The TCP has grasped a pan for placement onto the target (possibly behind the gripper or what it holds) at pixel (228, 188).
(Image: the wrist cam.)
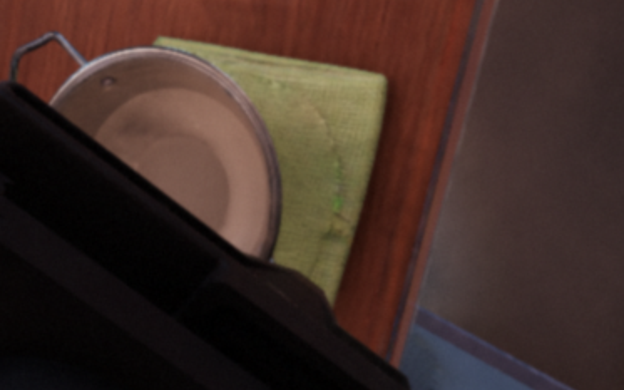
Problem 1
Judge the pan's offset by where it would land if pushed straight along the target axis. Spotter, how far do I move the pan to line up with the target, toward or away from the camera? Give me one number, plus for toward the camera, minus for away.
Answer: +7 mm
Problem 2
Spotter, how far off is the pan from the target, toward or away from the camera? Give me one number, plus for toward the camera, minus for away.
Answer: -7 mm
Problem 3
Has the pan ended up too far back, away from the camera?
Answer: Yes
